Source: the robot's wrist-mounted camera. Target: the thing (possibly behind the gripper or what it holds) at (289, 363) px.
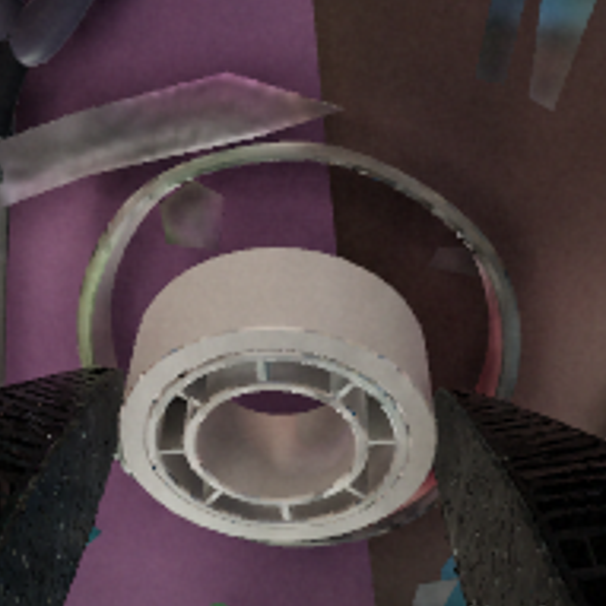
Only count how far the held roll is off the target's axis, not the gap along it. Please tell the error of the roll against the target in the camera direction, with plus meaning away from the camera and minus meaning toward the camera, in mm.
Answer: -5.5 mm

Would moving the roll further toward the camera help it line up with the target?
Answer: No

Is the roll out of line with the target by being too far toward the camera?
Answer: Yes

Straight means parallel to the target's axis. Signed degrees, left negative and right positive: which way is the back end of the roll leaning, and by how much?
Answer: +8°

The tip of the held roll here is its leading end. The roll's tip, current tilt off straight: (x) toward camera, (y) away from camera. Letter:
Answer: x

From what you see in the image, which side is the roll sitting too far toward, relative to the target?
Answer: The left

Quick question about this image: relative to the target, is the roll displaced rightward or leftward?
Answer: It's displaced leftward.

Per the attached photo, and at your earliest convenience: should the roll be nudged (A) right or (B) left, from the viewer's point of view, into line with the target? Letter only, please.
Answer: A
